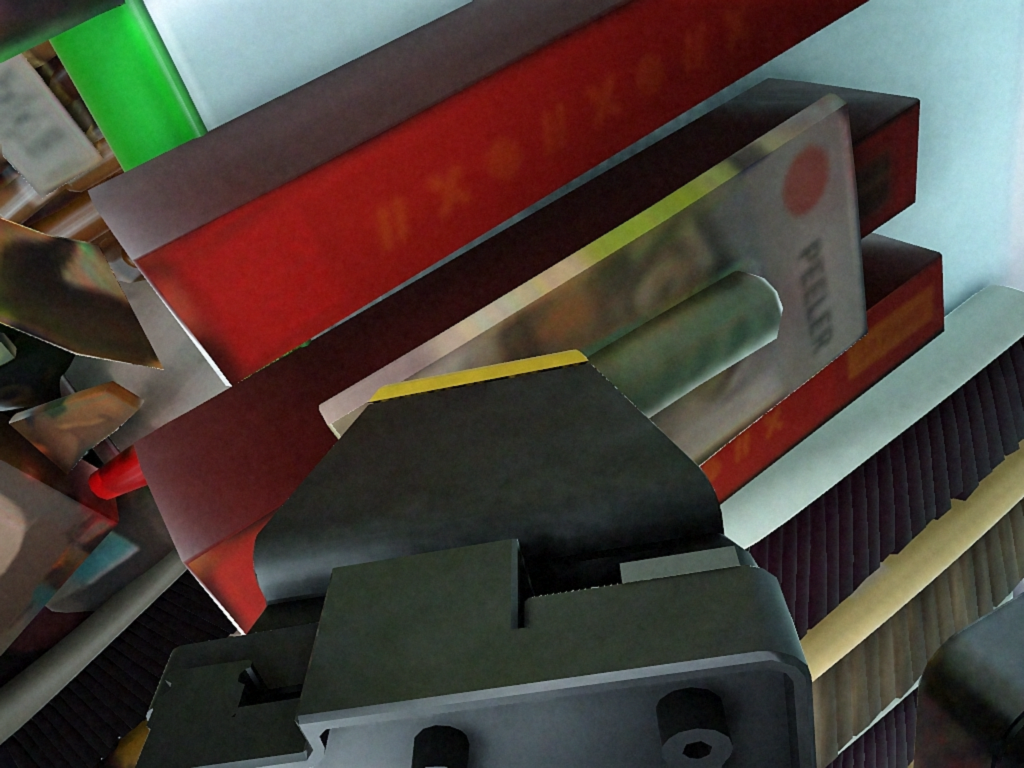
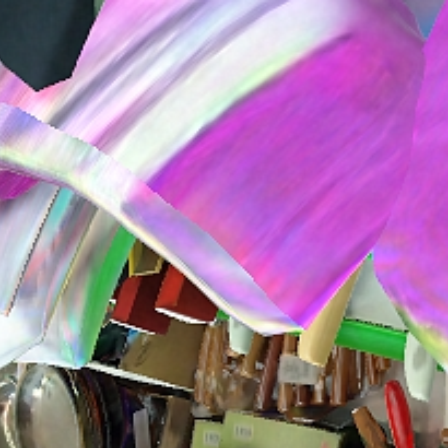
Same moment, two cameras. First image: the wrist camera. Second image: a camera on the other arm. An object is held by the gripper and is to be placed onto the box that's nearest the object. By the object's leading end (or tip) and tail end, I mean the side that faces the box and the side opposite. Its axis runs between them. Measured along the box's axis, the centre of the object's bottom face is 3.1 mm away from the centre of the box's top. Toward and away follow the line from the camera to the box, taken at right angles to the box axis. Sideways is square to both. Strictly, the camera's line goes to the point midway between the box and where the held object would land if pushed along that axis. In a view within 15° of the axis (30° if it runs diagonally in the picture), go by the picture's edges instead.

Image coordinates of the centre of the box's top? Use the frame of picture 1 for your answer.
(625, 346)
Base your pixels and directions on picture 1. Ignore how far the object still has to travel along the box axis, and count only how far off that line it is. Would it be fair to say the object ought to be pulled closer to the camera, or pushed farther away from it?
pulled
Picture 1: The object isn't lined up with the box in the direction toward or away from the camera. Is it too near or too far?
Too far
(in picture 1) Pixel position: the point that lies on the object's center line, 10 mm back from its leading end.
(669, 369)
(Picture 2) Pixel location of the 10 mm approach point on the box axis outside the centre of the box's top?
(153, 204)
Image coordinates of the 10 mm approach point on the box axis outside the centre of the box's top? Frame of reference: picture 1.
(653, 361)
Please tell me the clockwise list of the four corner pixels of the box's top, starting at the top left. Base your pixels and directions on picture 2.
(200, 108), (220, 105), (127, 323), (109, 320)
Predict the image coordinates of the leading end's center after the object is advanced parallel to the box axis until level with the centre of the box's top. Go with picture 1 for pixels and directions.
(631, 349)
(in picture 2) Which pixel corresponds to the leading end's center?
(159, 205)
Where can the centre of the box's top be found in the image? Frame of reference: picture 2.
(160, 208)
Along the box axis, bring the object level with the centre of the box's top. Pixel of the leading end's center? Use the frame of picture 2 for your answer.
(162, 206)
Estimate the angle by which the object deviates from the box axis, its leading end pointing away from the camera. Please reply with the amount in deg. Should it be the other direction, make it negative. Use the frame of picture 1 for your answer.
1
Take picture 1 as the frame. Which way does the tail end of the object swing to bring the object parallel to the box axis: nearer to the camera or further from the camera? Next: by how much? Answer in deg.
further, 1°
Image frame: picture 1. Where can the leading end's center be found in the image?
(640, 354)
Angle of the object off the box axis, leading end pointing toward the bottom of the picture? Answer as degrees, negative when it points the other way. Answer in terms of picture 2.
-1
